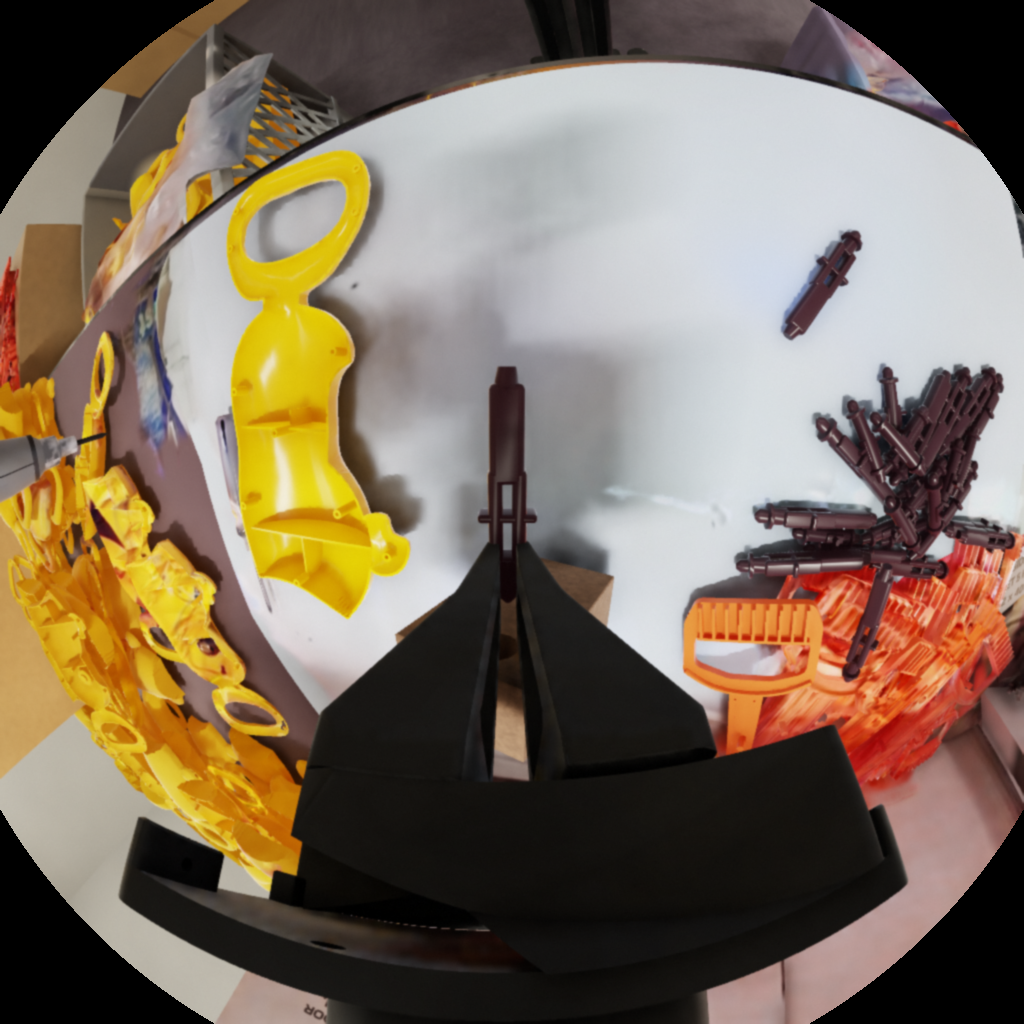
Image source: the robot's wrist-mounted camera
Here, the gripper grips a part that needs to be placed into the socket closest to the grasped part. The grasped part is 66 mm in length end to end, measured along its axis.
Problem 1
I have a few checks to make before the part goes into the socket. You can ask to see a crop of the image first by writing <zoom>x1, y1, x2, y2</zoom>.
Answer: <zoom>390, 490, 620, 720</zoom>
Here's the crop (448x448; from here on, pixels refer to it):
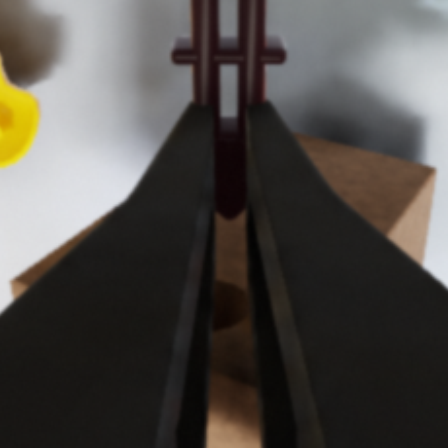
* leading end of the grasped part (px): [229, 216]
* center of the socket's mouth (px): [211, 304]
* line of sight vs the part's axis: 57 degrees
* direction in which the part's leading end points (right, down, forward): [0.00, 0.94, 0.35]
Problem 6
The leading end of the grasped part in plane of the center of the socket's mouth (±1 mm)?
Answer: no
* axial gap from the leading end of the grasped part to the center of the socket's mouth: 15.1 mm
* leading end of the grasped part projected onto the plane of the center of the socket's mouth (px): [229, 293]
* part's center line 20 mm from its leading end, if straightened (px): [230, 96]
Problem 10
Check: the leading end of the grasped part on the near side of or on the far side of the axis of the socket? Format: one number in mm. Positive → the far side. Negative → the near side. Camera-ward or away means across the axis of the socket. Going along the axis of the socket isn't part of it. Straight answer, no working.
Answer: 2.7
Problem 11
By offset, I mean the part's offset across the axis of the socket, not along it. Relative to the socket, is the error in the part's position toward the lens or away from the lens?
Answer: Away from the lens
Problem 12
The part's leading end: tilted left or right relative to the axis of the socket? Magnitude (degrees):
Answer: 1 degree right
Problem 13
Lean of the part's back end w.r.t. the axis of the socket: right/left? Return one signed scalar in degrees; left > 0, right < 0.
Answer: 1
